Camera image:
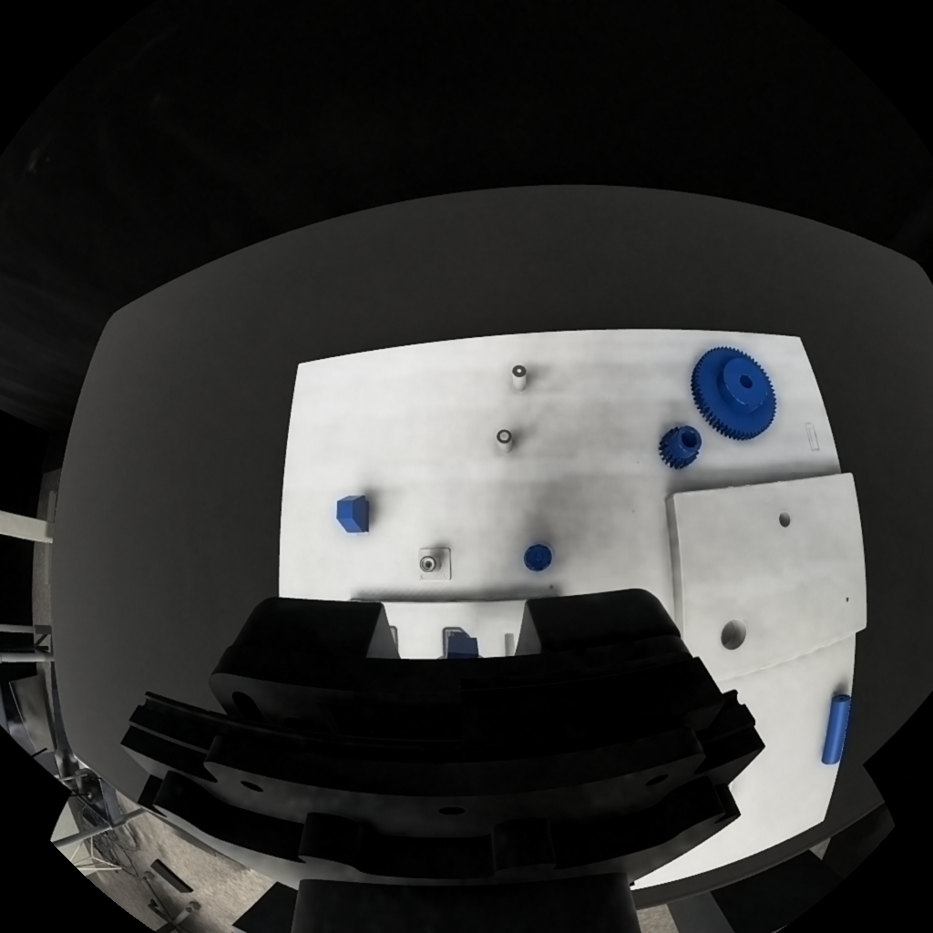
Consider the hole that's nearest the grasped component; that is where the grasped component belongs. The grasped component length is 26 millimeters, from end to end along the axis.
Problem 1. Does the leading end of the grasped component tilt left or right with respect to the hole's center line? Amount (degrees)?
9° left
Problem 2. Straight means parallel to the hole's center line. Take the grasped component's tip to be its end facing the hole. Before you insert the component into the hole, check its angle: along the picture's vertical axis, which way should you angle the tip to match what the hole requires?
Down
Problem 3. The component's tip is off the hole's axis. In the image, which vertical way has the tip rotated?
Up
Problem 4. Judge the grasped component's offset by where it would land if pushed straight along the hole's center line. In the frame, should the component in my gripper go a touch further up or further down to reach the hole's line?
down
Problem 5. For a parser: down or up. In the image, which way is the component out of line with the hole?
up
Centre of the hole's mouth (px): (455, 648)
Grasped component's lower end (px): (460, 648)
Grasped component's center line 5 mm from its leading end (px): (460, 652)
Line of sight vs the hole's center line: 15°
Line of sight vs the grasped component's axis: 26°
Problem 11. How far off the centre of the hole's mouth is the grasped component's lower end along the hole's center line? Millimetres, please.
Hard to tell from nearly end-on: about 13 to 35 mm. A side view would settle it.
